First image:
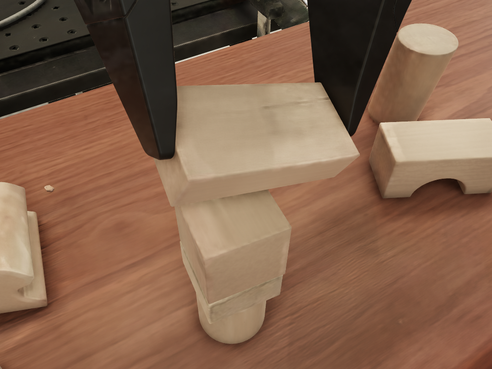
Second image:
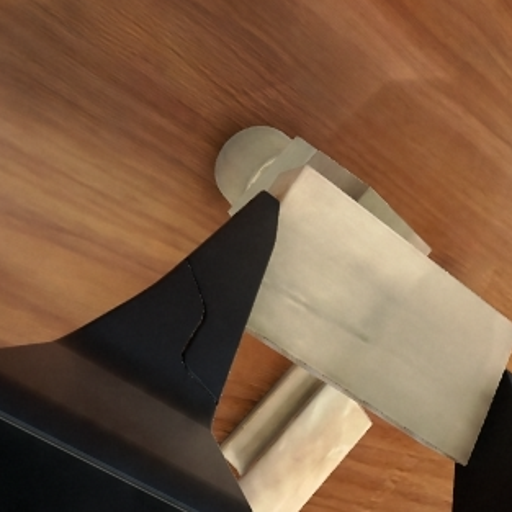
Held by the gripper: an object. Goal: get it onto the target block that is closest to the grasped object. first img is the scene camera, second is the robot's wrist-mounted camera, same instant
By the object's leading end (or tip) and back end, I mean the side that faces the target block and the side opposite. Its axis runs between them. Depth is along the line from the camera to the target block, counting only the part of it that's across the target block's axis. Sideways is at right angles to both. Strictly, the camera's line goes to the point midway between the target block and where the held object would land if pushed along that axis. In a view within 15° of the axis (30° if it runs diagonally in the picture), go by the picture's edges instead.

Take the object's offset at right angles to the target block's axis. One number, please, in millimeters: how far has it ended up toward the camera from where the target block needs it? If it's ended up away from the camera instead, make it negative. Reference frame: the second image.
+8 mm
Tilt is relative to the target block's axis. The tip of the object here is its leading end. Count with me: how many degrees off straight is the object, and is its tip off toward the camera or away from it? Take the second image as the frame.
21 degrees, away from the camera.
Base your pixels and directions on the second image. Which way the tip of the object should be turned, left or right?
It should be turned to the right.
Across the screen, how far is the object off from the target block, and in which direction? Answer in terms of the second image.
8 mm to the left
